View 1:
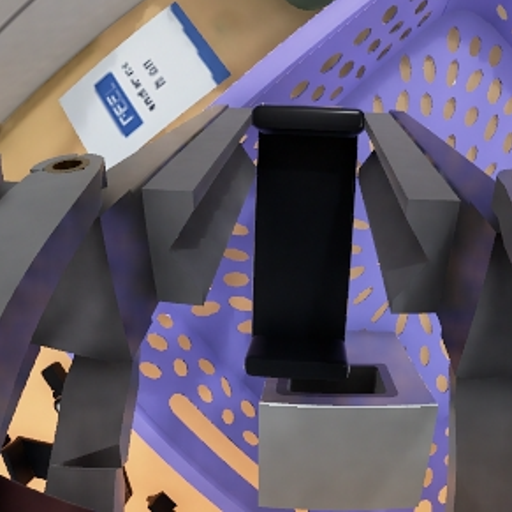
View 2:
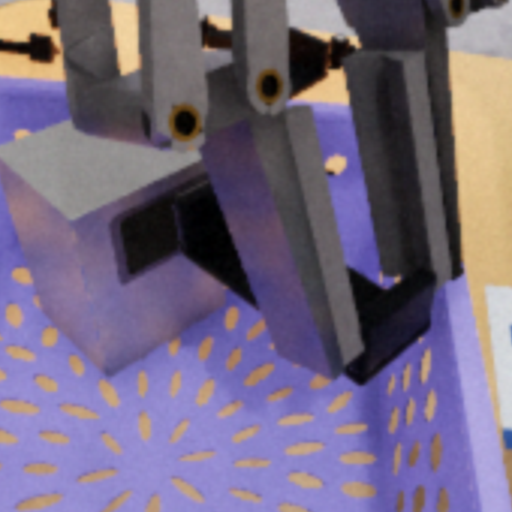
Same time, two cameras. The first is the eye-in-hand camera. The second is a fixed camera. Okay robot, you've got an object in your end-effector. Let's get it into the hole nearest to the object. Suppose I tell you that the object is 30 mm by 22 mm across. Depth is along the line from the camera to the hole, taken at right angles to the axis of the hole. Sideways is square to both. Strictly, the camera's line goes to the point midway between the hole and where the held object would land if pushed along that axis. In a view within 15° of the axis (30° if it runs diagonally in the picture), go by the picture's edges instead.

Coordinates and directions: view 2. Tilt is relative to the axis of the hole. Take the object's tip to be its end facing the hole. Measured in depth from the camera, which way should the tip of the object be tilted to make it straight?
Toward the camera
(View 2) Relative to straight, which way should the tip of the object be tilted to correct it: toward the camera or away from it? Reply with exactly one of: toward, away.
toward
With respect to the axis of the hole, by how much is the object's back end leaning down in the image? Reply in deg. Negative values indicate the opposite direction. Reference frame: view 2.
-2.3
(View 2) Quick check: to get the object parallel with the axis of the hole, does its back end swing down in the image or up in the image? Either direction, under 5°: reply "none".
none
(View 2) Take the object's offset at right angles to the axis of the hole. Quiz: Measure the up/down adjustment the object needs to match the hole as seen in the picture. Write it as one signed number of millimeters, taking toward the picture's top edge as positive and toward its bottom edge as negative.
-14.4 mm
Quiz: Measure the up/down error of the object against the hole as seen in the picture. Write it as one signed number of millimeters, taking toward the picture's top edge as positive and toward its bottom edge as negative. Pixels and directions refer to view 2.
+14.4 mm
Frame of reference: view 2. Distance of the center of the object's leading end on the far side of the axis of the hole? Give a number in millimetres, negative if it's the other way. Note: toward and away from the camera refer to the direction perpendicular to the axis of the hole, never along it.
1.4
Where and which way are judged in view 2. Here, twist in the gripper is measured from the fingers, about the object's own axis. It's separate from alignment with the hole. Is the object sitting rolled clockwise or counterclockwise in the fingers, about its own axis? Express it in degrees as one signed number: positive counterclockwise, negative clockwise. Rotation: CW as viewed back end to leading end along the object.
0.5
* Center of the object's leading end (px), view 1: [296, 364]
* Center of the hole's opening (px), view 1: [335, 378]
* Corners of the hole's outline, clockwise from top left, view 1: [290, 363], [377, 365], [387, 393], [286, 391]
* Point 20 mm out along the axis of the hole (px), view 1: [339, 321]
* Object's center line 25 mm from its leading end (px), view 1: [300, 288]
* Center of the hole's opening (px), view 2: [166, 228]
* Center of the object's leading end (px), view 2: [213, 205]
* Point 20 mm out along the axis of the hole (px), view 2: [207, 261]
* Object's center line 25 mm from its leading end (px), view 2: [268, 242]
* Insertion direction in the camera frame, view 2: [-0.73, -0.54, 0.42]
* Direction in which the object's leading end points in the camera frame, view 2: [-0.73, -0.48, 0.48]
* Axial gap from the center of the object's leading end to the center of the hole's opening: 7.7 mm
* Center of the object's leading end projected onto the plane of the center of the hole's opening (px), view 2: [197, 193]
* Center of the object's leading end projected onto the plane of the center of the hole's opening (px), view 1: [295, 386]
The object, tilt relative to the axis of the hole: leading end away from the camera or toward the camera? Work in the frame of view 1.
Away
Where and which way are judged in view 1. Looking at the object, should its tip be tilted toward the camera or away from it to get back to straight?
toward
